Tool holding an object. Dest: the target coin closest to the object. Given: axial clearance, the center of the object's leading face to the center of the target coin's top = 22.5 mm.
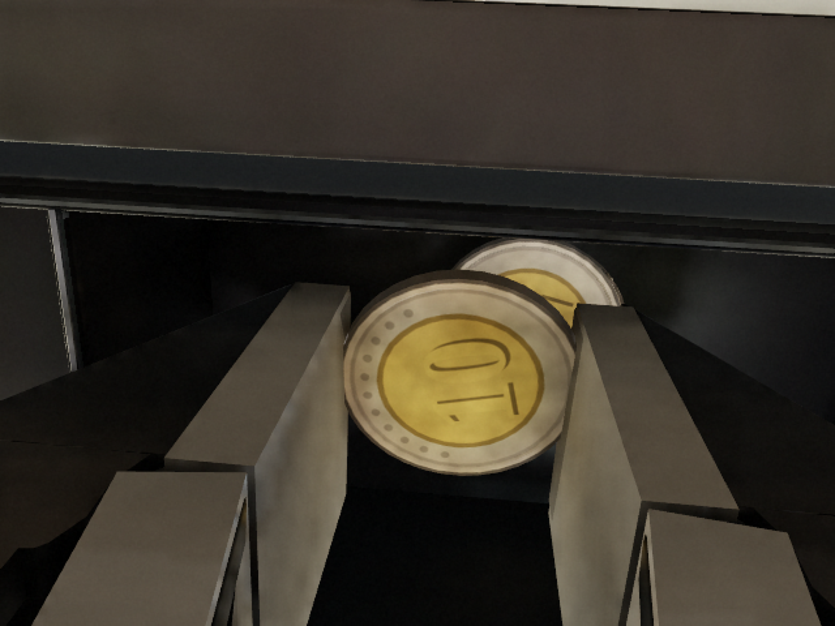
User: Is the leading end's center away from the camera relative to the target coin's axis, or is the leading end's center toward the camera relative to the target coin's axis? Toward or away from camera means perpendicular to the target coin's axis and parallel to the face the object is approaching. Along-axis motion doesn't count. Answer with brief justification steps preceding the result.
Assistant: Leading end at (460, 374), target coin at (525, 330)
Gap along the axis ≈ 22.5 mm
Pushed straight on, it lands at (465, 304)
Its miss has a component of 28.3 px toward the camera
Scale that way ≈ 6.64 px/mm
Offset = 28.3 / 6.64 = 4.3 mm
So: toward

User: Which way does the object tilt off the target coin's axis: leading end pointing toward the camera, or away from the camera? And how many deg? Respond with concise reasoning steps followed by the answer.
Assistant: If it were straight, the object would be seen about 26° from end-on
It's seen about 37° from end-on
Its rear end leans 37 - 26 = 11° away from the camera, so its leading end points toward the camera
So: 11 degrees toward
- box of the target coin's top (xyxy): [430, 239, 622, 414]
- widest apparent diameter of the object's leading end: 240 px
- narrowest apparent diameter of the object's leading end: 193 px
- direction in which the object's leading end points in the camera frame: [0.09, -0.53, 0.84]
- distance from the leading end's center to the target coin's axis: 9.2 mm
